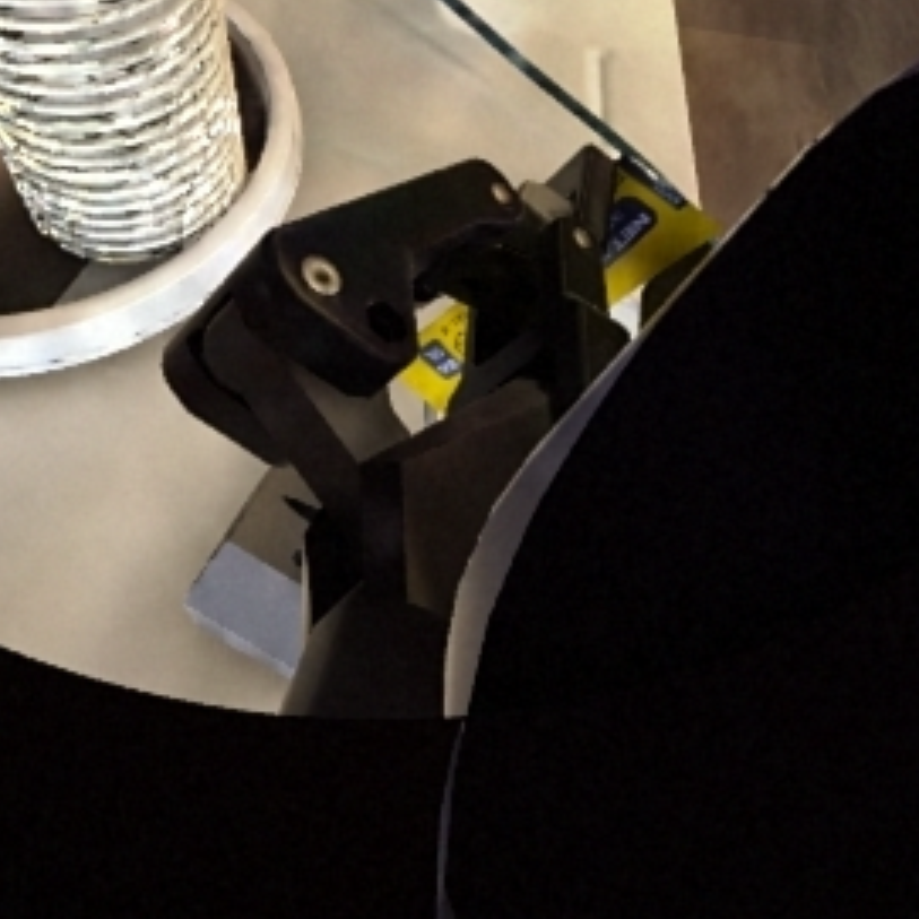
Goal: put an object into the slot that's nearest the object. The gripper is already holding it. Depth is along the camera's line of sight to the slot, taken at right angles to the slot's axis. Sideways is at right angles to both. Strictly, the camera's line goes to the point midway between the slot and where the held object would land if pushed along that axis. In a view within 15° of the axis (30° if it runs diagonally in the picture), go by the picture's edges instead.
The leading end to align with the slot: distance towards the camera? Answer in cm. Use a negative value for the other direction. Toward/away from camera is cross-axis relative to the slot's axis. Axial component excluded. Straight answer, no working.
-0.2

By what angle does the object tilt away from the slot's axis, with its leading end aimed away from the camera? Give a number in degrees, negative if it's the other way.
2

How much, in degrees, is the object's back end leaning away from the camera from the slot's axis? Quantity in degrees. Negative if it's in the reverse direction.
-2

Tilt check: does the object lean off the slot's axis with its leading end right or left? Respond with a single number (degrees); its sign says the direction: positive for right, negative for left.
-9

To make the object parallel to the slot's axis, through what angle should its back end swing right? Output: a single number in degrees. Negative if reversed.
-9
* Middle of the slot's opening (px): (321, 520)
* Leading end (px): (419, 395)
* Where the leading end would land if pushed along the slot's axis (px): (316, 522)
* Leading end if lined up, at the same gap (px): (424, 393)
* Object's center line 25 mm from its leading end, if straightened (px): (464, 339)
